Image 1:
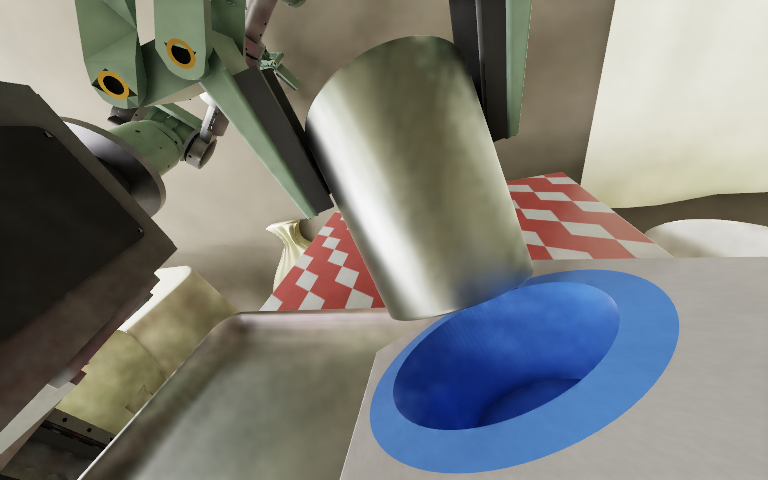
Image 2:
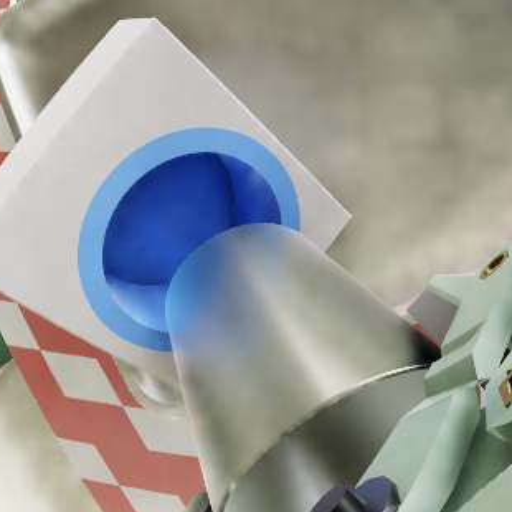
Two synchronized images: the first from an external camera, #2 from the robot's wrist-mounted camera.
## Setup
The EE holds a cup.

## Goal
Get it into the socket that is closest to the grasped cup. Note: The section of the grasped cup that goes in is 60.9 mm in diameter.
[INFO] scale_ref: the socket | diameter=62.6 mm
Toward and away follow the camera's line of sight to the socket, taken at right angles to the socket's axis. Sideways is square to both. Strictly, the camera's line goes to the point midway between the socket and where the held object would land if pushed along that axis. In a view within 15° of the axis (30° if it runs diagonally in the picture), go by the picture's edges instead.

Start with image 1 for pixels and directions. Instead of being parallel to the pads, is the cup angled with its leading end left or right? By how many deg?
0°

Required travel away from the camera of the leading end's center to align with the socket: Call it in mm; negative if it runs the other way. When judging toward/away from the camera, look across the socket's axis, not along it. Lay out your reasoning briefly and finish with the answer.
Image 1: leading end at [456, 290], socket at [483, 336]
Image 2: leading end at [246, 296], socket at [197, 248]
Let g be the gap along the axis, d the offset away from image 1's camera, and s the offset to the right in image 1
s ≈ 0.3 mm
In image 1 it looks 17.9 mm out along the axis: 0.92 g + 0.39 d = 17.9
In image 2 it looks 22.2 mm out along the axis: 0.54 g + 0.84 d - 0.01 s = 22.2
Solving: g = 11.3 mm, d = 19.1 mm
So: -19.1
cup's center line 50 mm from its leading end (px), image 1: [408, 173]
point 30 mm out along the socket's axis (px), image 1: [429, 249]
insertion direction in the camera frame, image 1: [0.51, 0.85, -0.12]
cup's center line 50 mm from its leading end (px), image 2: [314, 404]
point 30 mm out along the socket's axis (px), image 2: [240, 288]
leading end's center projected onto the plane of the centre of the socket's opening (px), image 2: [231, 282]
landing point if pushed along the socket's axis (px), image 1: [472, 317]
